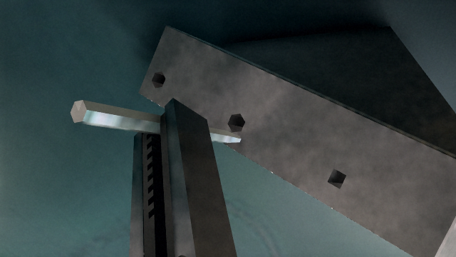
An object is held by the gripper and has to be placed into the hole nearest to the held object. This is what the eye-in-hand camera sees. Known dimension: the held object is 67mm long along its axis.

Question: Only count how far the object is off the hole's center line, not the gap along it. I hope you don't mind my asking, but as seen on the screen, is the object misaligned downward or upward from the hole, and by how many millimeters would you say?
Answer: Downward, 5.3 mm
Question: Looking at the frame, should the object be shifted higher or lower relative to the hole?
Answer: Higher
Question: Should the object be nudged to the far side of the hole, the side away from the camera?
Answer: Yes
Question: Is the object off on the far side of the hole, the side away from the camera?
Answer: No
